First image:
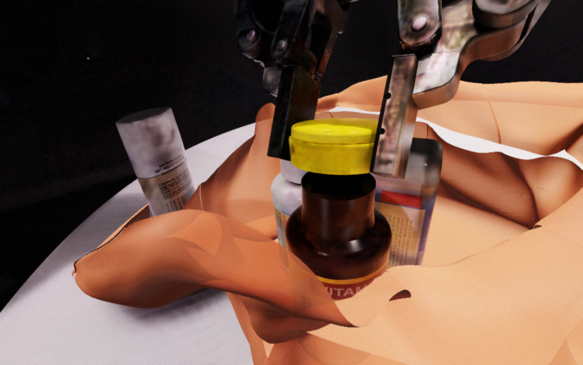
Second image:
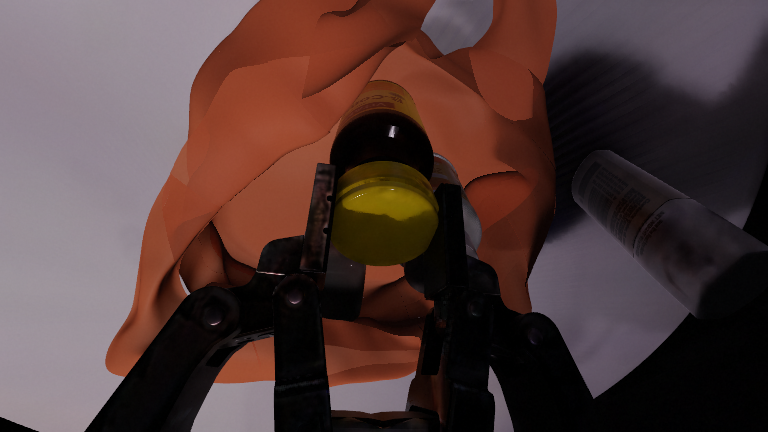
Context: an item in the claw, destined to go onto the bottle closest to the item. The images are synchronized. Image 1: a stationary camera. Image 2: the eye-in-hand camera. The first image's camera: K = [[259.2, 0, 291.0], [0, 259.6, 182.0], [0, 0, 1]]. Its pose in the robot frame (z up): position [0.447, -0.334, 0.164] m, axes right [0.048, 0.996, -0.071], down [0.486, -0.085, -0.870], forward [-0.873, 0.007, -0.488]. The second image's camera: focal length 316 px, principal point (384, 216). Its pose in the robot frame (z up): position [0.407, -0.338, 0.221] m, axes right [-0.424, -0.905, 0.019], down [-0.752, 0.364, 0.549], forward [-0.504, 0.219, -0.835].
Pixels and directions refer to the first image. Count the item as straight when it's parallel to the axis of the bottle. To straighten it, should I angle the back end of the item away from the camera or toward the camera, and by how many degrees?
Toward the camera, 9.1 degrees

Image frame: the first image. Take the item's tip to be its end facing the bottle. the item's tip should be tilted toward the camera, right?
no
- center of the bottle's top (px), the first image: (337, 180)
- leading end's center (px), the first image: (339, 159)
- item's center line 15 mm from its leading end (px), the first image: (340, 122)
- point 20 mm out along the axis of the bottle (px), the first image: (338, 135)
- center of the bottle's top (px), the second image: (382, 192)
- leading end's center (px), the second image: (382, 205)
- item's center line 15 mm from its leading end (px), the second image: (383, 233)
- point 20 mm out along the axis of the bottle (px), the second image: (383, 219)
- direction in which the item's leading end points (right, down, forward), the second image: [-0.05, -0.67, 0.74]
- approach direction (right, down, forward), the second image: [-0.02, -0.55, 0.84]
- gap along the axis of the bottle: 9.9 mm
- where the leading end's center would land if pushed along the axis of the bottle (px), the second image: (381, 193)
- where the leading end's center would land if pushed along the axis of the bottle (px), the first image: (338, 180)

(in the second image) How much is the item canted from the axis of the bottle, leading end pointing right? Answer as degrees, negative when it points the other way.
-1.4
